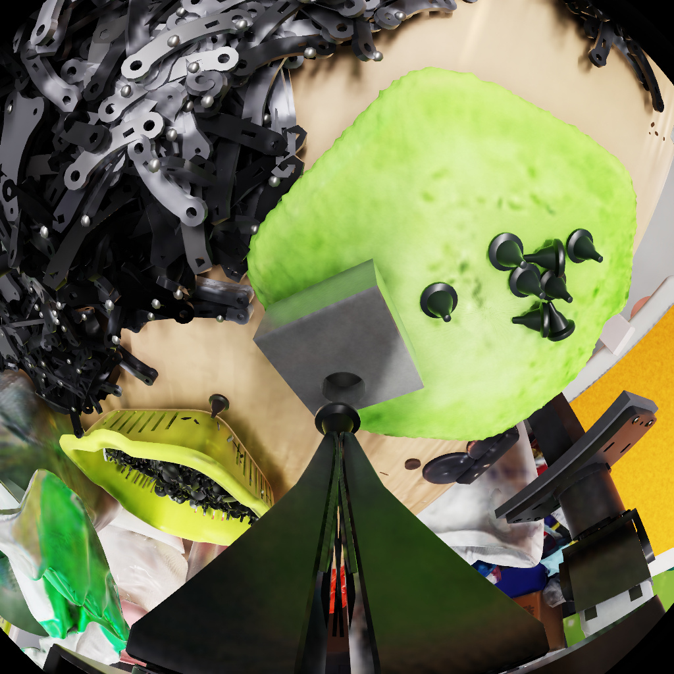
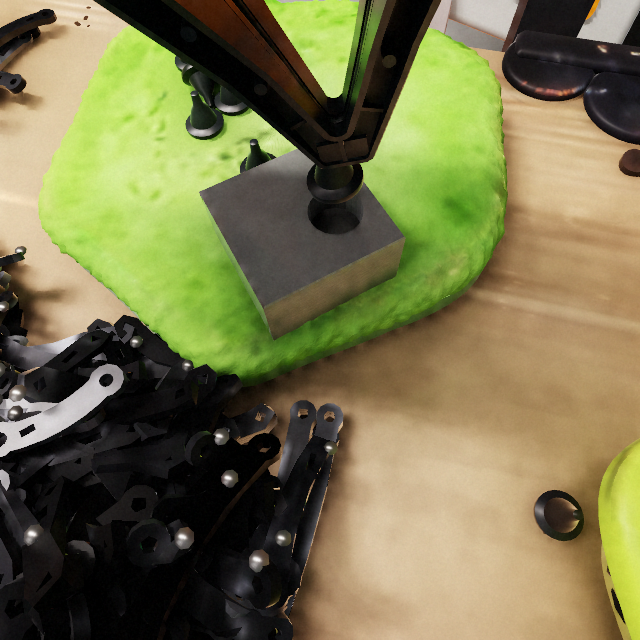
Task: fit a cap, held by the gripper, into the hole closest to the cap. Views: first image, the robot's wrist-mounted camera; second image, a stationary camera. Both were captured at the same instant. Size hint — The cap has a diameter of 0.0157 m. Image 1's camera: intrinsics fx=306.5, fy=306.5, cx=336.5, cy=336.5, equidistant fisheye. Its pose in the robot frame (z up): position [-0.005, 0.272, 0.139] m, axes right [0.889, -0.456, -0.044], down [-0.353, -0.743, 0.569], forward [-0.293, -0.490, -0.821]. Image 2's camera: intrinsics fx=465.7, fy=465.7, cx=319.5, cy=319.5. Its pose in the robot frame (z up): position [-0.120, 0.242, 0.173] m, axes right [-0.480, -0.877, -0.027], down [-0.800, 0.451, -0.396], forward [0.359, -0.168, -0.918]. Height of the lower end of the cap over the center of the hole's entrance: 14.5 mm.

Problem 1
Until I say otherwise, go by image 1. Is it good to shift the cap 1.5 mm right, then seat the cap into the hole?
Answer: Not yet. Swing the cap's back end 9° away from the camera, pivoting on its leading end. Then make that move, and slide it straight in.

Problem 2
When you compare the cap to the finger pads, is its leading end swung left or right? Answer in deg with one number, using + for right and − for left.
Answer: +2
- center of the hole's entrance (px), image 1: (343, 388)
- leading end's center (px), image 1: (337, 417)
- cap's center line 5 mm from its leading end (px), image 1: (337, 427)
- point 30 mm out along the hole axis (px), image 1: (340, 454)
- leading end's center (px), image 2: (336, 183)
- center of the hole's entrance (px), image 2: (335, 210)
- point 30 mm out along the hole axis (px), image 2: (335, 137)
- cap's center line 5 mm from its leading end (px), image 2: (333, 171)
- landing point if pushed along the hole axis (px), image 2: (335, 214)
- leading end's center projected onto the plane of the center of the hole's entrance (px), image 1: (339, 388)
